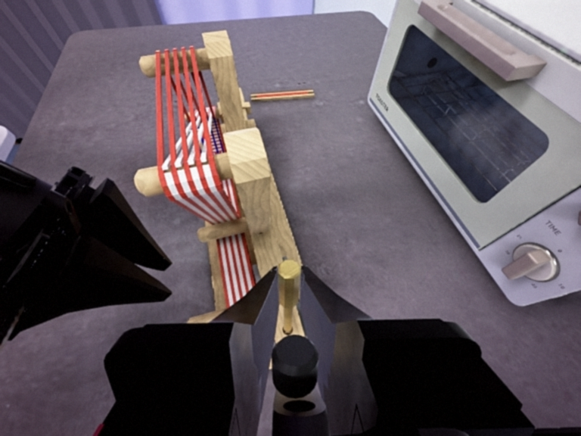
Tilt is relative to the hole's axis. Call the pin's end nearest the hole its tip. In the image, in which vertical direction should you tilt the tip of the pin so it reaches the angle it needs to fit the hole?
Up
